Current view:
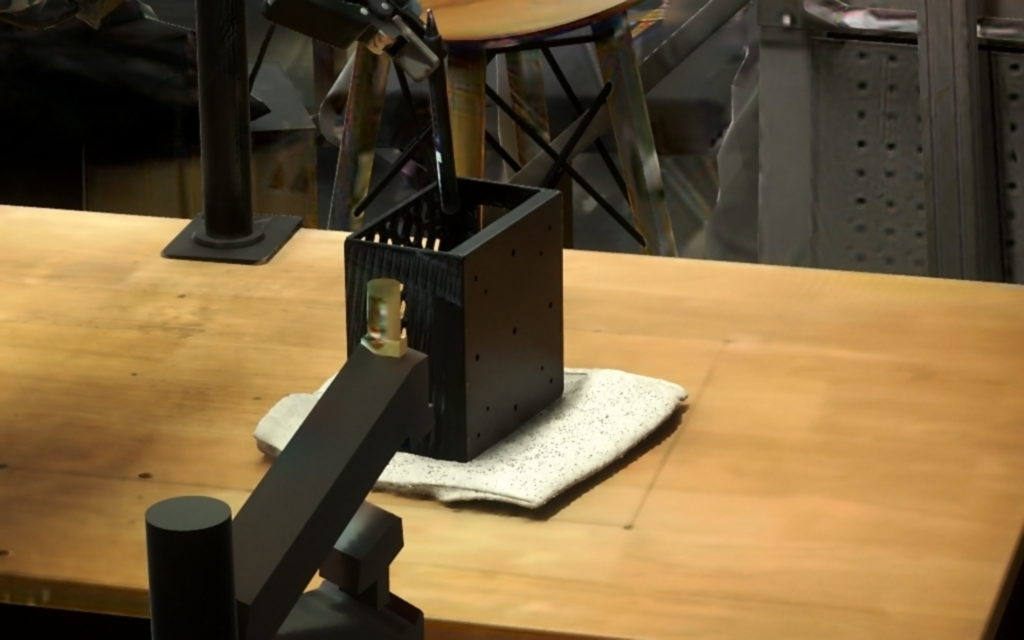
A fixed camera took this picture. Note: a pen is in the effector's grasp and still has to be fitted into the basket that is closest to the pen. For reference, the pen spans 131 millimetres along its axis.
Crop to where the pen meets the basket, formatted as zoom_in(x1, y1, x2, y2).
zoom_in(260, 0, 590, 330)
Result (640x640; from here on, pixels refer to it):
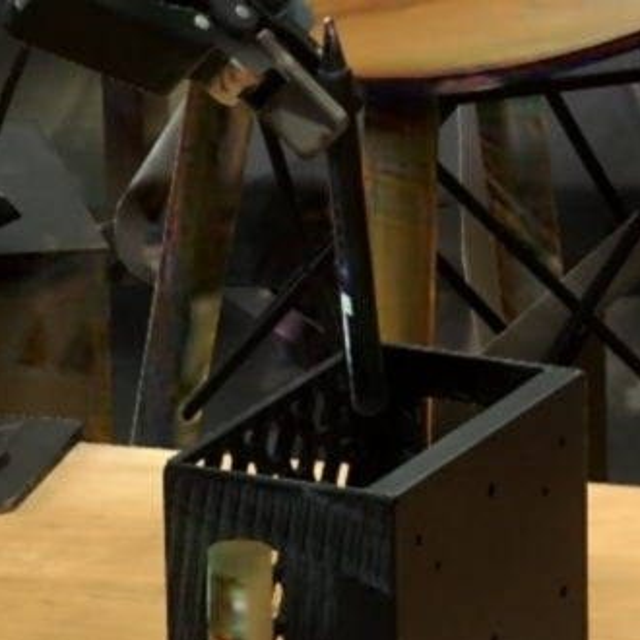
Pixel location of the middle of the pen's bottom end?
(370, 408)
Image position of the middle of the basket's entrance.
(366, 415)
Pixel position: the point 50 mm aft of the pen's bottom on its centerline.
(354, 263)
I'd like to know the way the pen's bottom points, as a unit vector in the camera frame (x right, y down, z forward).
[0.09, 0.87, 0.48]
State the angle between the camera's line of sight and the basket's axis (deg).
71°
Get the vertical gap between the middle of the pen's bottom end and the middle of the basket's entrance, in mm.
1 mm
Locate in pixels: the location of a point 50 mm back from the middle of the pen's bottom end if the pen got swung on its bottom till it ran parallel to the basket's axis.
(367, 253)
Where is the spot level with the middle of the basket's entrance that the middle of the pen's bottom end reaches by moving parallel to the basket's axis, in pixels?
(370, 412)
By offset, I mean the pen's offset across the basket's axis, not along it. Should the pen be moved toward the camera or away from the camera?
toward the camera
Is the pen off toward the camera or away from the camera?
away from the camera
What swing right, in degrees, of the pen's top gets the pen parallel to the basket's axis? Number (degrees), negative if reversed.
4
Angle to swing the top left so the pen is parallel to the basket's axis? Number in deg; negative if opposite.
-4
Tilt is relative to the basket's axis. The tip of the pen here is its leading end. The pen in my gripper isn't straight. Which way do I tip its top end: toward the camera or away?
Away from the camera.
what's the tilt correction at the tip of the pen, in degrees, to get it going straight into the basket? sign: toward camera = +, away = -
+8°
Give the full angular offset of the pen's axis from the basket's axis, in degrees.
9°
